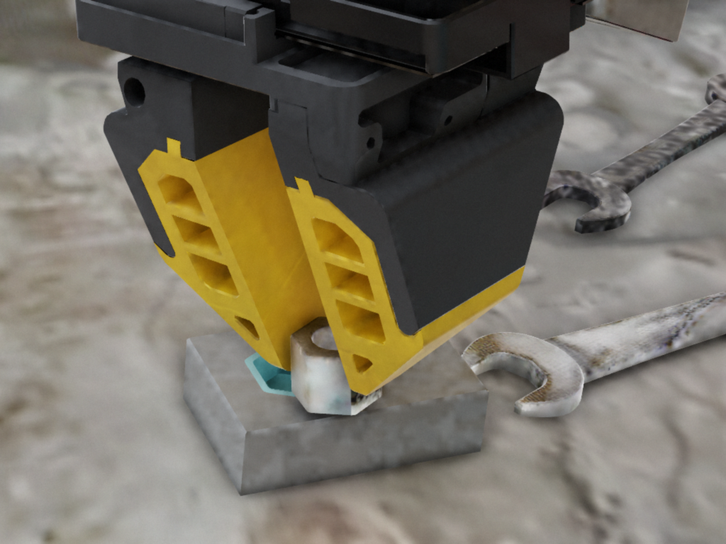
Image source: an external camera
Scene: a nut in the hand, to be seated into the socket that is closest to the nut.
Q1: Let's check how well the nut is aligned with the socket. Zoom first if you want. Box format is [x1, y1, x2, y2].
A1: [220, 254, 510, 544]
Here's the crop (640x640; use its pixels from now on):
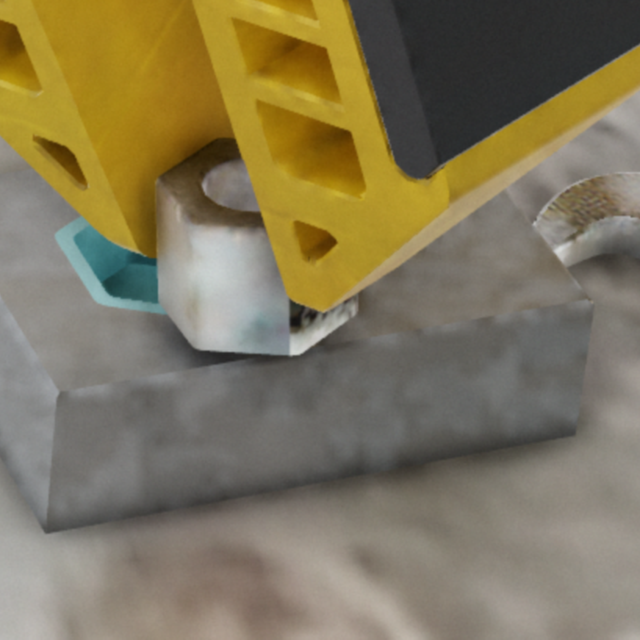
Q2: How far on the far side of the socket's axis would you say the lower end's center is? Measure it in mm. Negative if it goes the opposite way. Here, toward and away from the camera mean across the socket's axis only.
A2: -11.8
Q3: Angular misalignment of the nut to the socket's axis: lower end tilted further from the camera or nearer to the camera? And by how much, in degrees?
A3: 3° nearer
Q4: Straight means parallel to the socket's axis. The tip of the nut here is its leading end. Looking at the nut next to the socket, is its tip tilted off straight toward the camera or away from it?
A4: Its tip is tilted off toward the camera.
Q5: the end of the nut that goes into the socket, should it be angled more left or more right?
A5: left
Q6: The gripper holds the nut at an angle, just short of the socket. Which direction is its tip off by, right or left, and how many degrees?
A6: Right, 6 degrees
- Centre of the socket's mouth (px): (175, 252)
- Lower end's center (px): (257, 305)
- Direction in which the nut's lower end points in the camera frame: [0.00, 0.87, 0.49]
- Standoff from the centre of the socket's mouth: 2.9 mm
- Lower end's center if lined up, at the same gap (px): (177, 229)
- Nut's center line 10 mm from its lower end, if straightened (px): (266, 221)
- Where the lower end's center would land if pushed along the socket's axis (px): (255, 329)
